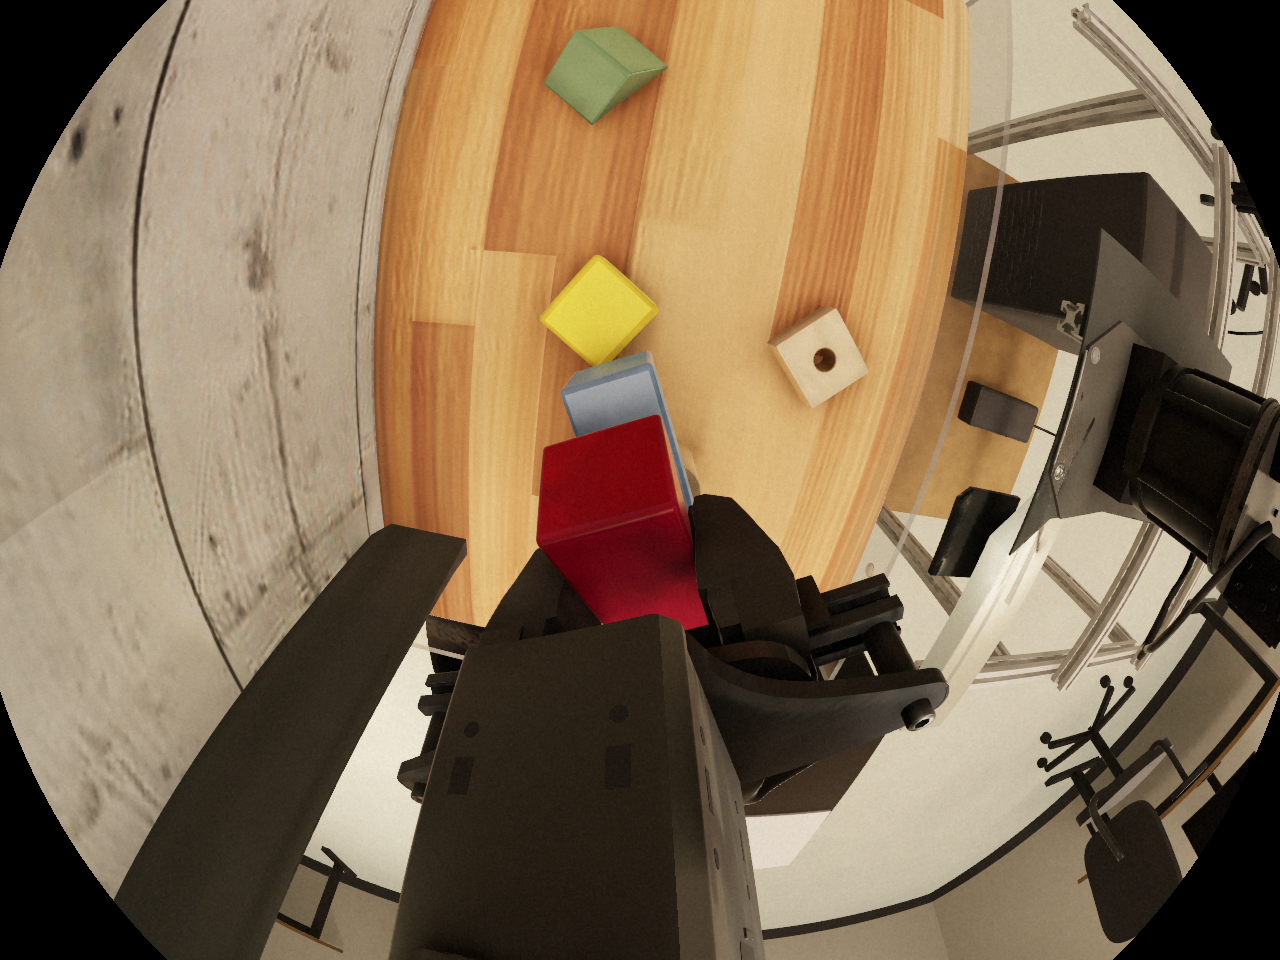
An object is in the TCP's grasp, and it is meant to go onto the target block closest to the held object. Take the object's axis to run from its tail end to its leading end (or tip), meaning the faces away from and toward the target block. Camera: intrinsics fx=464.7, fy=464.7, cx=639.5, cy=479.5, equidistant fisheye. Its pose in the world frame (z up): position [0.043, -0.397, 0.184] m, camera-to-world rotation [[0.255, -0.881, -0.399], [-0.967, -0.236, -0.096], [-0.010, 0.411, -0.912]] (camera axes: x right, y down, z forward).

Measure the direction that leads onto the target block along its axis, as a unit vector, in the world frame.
[0.00, 0.00, -1.00]
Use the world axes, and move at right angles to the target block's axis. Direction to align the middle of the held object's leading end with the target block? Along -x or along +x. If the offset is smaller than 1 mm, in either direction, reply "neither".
+x
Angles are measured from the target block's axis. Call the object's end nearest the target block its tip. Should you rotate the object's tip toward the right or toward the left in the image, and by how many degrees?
Toward the right, 7°
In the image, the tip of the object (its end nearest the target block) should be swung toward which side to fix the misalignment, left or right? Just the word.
right
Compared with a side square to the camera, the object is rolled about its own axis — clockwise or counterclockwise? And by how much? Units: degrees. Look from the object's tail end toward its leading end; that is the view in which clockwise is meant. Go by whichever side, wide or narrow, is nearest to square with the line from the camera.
Counterclockwise, 12°
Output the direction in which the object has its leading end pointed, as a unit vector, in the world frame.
[0.33, 0.20, -0.92]
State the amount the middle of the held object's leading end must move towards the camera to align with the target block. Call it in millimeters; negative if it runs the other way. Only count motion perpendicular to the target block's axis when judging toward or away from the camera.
5.0
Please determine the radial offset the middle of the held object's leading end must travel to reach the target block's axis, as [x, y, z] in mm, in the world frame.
[4.7, 1.5, 0.0]
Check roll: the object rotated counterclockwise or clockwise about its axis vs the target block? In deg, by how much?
0°
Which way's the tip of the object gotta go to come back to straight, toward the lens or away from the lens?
Away
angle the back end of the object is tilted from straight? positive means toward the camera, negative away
-22°
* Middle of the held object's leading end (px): x=635, y=506
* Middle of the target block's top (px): x=635, y=472
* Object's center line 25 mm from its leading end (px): x=644, y=583
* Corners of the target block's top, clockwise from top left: x=557, y=391, x=652, y=362, x=703, y=543, x=621, y=563
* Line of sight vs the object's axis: 50°
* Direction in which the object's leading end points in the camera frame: [-0.10, -0.72, 0.69]
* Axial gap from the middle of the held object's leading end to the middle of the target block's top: 12.4 mm
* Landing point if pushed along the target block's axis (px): x=636, y=487
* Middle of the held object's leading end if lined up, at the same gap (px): x=634, y=490
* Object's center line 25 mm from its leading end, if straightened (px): x=633, y=556
